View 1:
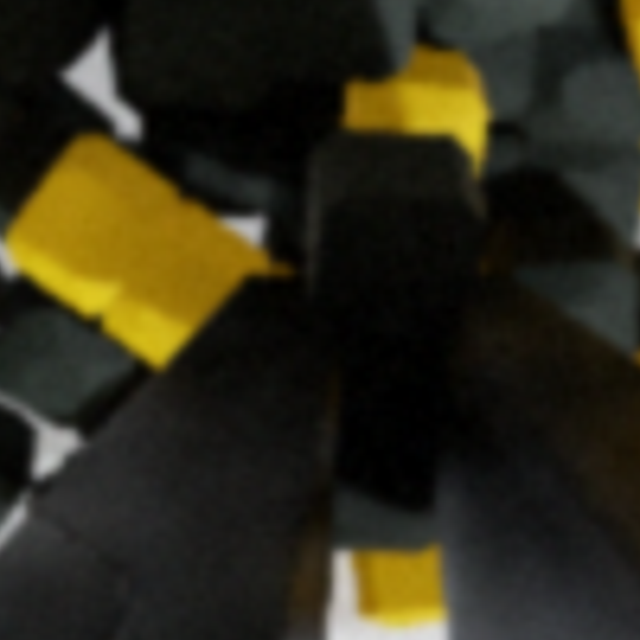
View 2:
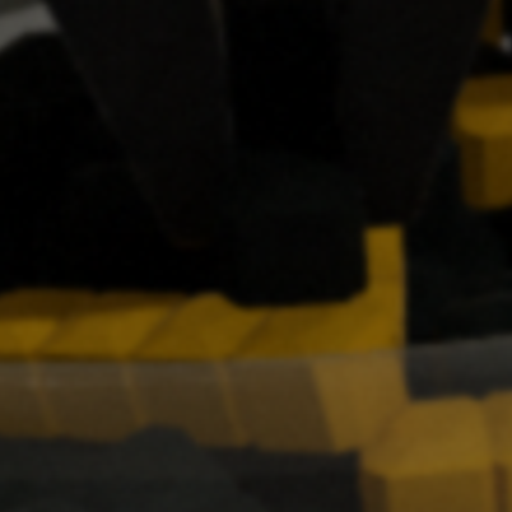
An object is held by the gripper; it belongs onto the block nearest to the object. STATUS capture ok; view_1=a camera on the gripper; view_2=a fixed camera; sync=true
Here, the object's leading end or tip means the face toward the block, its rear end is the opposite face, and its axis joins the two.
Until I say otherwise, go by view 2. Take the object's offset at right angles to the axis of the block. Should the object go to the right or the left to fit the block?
It should go to the right.
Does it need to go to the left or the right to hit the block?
right
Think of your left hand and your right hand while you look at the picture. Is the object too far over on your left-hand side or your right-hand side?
It's too far over on the left-hand side.
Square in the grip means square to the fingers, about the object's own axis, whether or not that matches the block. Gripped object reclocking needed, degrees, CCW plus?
+2°
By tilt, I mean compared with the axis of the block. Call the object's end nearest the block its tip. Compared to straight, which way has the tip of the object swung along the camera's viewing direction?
Away from the camera
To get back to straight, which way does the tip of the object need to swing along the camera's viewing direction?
Toward the camera
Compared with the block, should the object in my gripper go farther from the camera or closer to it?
It should go farther from the camera.
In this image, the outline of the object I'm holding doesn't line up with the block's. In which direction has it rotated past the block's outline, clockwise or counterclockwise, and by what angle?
Counterclockwise, 3°.
